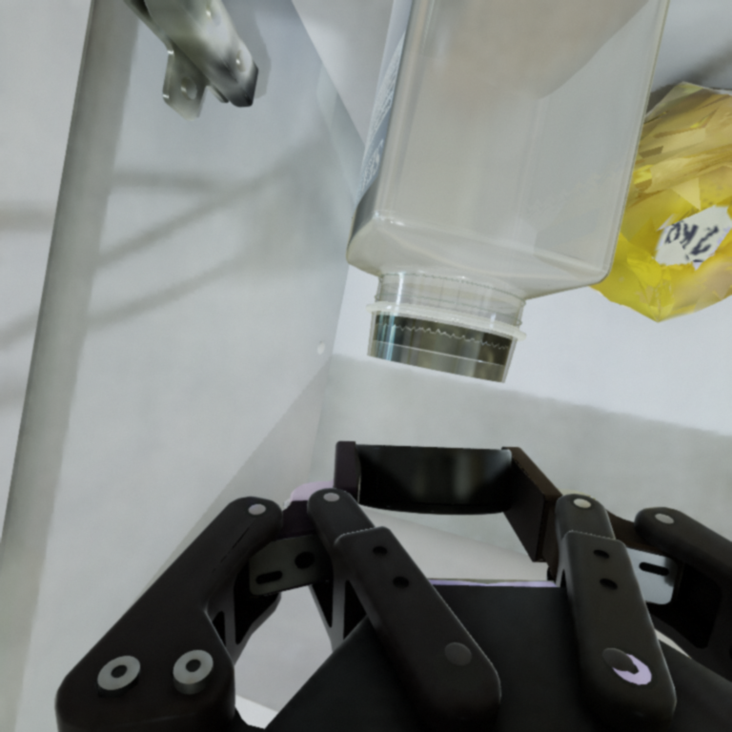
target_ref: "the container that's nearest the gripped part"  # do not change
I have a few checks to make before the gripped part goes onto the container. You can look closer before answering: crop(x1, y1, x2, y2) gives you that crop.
crop(280, 300, 560, 580)
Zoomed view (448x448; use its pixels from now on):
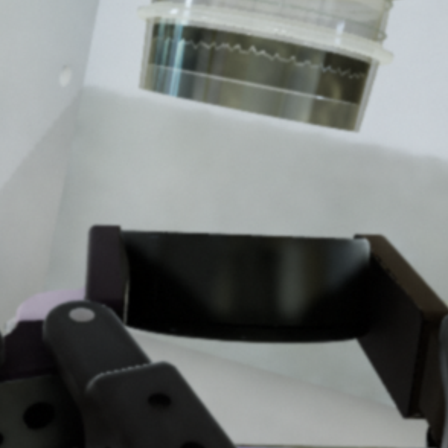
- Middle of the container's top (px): [246, 109]
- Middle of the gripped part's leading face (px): [239, 234]
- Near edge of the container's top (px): [244, 111]
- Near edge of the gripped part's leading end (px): [236, 234]
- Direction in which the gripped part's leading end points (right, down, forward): [0.04, -0.98, 0.17]
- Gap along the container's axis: 27.5 mm
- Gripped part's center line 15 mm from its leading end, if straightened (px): [226, 300]
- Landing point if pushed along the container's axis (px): [264, 113]
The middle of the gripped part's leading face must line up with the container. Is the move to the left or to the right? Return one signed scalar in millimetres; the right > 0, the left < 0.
-4.0
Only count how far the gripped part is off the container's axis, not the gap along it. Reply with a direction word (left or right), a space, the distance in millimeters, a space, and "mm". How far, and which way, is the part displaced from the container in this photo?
right 4.0 mm
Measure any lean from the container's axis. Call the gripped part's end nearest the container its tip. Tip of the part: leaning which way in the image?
Left
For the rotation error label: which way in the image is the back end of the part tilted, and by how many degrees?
Right, 10.7°
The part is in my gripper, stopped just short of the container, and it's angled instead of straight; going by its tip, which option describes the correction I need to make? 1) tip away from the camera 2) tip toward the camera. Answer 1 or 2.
2
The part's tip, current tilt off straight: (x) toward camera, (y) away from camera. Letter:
y
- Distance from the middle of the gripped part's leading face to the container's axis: 4.0 mm
